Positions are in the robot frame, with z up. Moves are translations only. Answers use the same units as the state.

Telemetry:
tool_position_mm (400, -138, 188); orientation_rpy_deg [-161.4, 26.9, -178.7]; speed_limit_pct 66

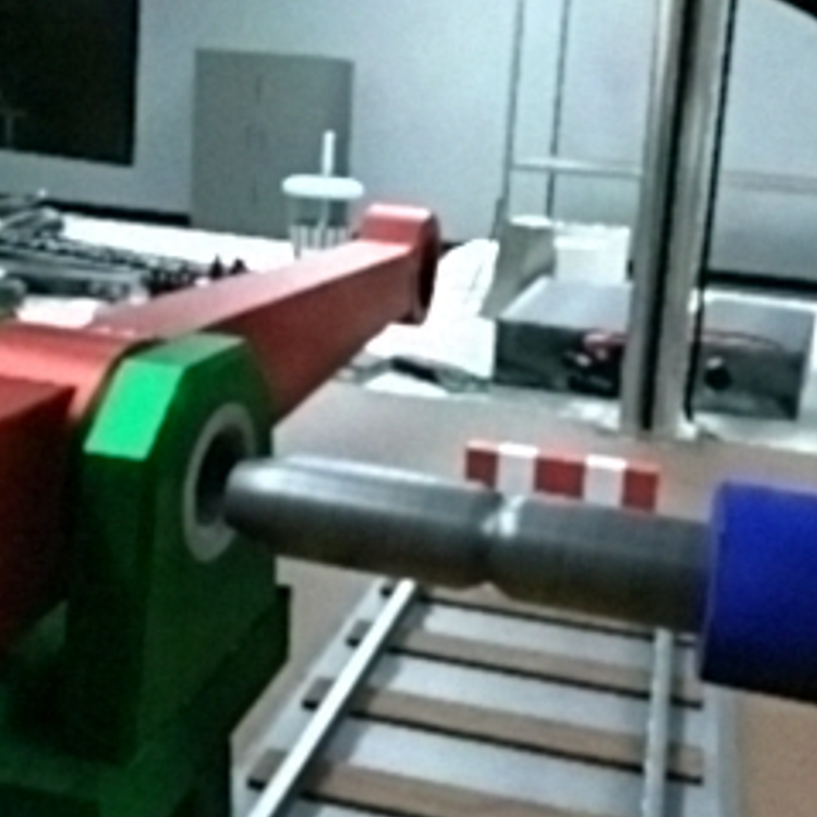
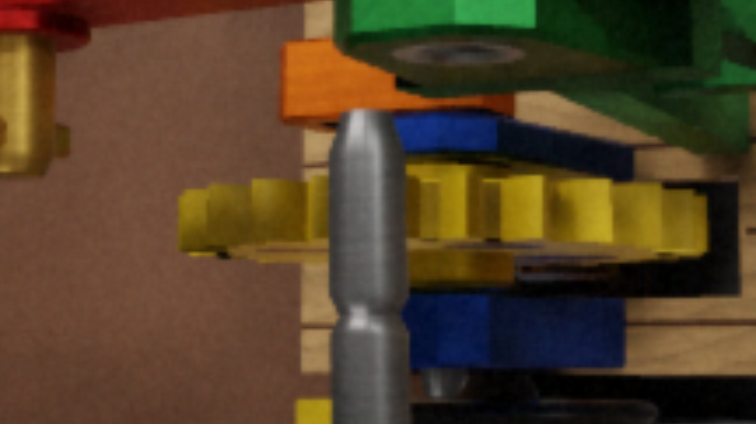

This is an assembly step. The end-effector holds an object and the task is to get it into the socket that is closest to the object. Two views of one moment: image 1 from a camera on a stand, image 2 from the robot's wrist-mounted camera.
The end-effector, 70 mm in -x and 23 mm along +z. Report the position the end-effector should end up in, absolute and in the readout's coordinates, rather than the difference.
(330, -138, 211)

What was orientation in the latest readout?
[-161.4, 26.9, -178.7]
